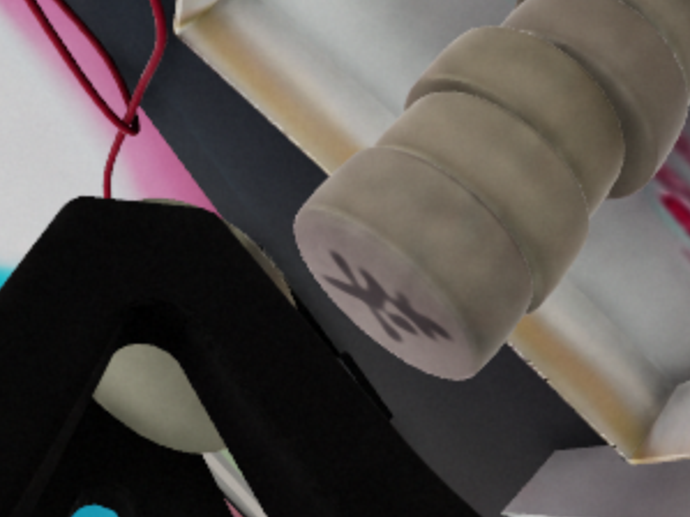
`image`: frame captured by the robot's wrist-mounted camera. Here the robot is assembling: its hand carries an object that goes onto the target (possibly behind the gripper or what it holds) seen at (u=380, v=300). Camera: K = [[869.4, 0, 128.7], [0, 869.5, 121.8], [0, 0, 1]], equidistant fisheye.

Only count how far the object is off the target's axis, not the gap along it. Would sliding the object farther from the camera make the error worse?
Yes
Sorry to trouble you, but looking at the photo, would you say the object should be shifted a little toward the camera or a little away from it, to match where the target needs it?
toward
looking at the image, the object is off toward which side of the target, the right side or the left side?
the left side
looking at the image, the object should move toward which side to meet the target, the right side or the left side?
the right side
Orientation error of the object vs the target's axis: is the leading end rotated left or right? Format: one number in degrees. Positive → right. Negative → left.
-3
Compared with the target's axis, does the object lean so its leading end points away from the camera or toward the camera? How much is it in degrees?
27 degrees away
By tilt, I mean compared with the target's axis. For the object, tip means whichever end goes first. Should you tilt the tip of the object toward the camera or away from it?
toward
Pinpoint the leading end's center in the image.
(197, 301)
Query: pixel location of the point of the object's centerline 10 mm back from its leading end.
(142, 355)
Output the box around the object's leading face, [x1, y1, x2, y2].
[101, 194, 305, 396]
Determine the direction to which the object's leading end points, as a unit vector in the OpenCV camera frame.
[0.60, -0.42, 0.68]
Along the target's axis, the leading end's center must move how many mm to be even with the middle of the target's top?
13.2 mm
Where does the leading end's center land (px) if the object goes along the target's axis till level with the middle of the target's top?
(280, 219)
